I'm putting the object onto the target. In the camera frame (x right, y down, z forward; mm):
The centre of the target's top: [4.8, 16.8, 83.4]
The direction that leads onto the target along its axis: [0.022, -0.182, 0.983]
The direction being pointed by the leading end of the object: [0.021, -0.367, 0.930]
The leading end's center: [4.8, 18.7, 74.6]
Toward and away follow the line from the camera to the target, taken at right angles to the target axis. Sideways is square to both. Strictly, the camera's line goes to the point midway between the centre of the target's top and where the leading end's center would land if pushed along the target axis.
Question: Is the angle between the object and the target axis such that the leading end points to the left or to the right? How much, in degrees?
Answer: 1° right

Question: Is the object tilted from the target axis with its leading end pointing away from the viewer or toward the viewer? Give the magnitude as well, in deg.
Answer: 11° toward

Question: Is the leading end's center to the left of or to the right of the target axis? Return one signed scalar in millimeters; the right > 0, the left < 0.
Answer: 0.2
